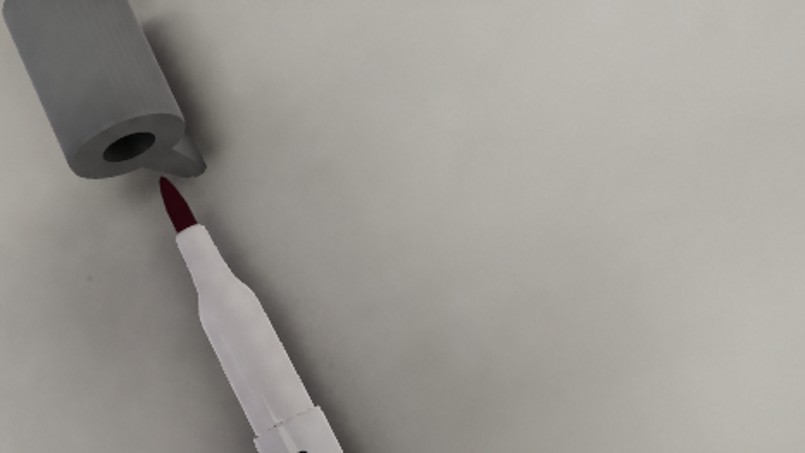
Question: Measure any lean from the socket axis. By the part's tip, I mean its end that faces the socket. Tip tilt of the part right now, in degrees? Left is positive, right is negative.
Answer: +2°

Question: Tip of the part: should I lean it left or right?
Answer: Right.

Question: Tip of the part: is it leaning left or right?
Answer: Left.

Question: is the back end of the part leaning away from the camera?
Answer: yes

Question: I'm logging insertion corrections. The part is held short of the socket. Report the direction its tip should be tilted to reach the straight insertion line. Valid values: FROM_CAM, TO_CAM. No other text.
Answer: FROM_CAM

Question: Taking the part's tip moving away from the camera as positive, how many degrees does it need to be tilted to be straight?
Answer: 4°

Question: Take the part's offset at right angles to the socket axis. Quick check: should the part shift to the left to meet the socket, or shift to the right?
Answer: It should shift to the left.

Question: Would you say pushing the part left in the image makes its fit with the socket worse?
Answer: No
